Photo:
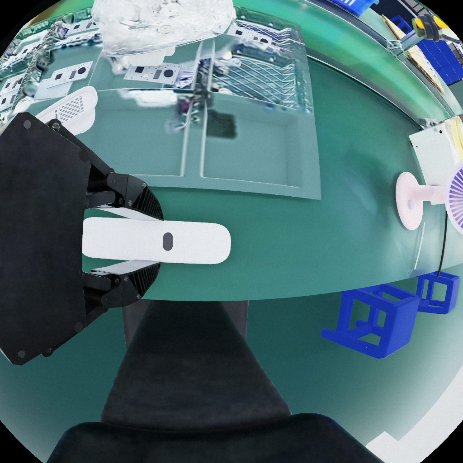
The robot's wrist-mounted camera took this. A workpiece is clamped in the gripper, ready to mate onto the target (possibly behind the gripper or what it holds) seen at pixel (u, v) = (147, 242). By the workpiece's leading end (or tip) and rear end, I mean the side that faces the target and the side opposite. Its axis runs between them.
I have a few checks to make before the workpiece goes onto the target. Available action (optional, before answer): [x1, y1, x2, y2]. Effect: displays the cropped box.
[20, 130, 290, 400]
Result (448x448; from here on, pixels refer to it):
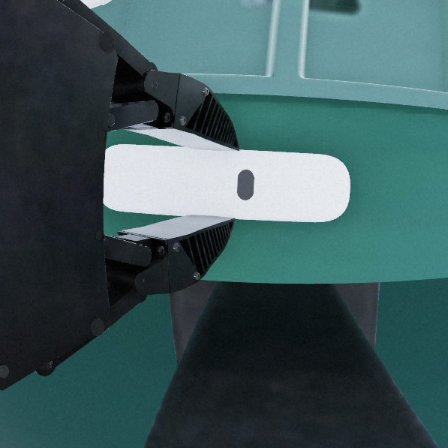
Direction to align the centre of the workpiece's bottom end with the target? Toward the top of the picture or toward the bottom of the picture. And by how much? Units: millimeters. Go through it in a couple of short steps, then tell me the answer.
Leading end at (215, 183), target at (212, 186)
Gap along the axis ≈ 2.2 mm
Pushed straight on, it lands at (216, 182)
Its miss has a component of 3.1 px toward the top of the picture
Scale that way ≈ 1.75 px/mm
Offset = 3.1 / 1.75 = 1.8 mm
Answer: 1.8 mm down
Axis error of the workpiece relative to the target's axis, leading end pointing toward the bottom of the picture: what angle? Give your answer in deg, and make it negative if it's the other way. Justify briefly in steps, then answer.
Leading end at (215, 183)
10 mm back along its center line: (212, 183)
If it were straight, that would be at (212, 183)
The difference has a component of 0.4 px toward the top of the picture
At about 1.87 px/mm, that's 0.4 / 1.87 = 0.2 mm
Its rear end leans asin(0.2 / 10) = 1° that way, so its leading end points toward the bottom of the picture
Answer: 1
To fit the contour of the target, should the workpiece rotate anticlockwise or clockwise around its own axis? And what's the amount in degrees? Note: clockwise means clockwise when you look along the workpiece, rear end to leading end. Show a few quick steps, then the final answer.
Across its leading end, its midline runs from (214, 217) to (217, 148)
Matched to the target, that would run from (214, 217) to (217, 148)
So it's rolled about 0°
Answer: 0 degrees
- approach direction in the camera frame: [-0.23, 0.01, 0.97]
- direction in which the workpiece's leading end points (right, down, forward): [-0.21, 0.03, 0.98]
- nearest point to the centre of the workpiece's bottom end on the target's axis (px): (211, 186)
